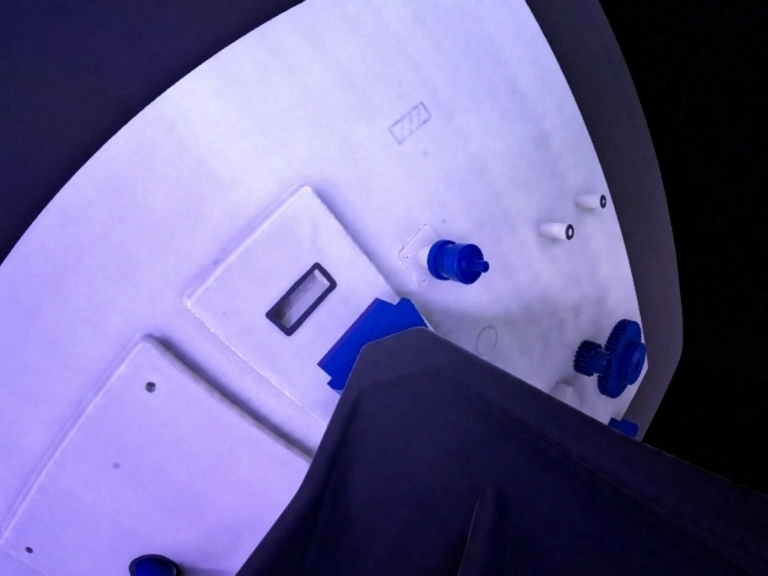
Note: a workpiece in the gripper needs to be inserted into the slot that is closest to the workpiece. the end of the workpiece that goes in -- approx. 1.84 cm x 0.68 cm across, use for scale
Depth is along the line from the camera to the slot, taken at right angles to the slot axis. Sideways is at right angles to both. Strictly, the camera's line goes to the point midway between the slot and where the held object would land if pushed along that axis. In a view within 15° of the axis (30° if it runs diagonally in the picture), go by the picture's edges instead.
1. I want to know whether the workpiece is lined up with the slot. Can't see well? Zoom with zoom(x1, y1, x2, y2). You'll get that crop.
zoom(190, 230, 430, 470)
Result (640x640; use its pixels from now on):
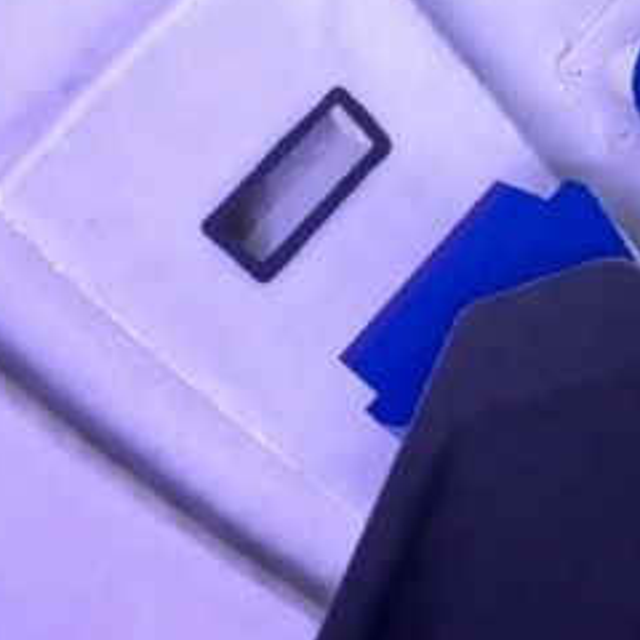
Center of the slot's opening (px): [300, 184]
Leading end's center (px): [444, 294]
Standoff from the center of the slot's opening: 41.7 mm
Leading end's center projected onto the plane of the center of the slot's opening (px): [276, 187]
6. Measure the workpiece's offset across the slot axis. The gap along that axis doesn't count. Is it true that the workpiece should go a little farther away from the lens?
Yes
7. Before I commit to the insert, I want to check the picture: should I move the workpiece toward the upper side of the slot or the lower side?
Move it toward the upper side in the picture.
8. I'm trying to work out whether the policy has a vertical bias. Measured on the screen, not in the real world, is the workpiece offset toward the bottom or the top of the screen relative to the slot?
Bottom
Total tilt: 1°
